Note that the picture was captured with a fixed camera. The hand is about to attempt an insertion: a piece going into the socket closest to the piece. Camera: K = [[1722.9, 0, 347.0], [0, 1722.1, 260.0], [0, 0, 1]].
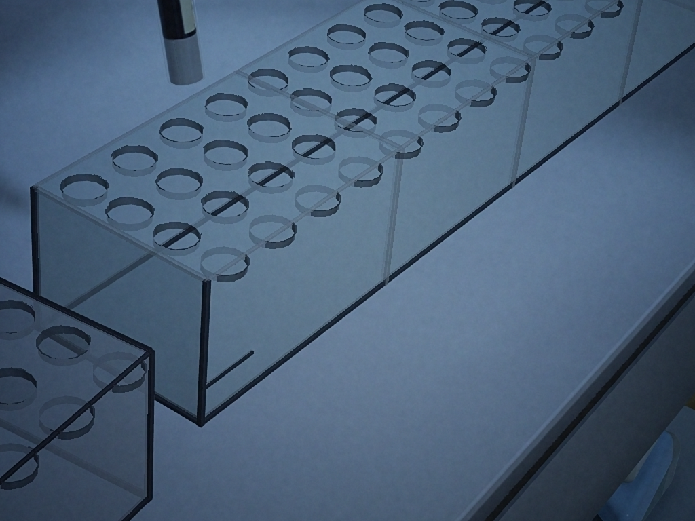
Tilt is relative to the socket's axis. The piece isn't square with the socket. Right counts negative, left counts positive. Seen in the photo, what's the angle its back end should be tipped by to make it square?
-9°
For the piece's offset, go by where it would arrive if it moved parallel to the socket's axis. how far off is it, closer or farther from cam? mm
closer, 4 mm
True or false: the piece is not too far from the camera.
True
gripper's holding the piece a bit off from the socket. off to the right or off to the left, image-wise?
to the right
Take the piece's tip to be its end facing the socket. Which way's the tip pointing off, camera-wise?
Toward the camera.
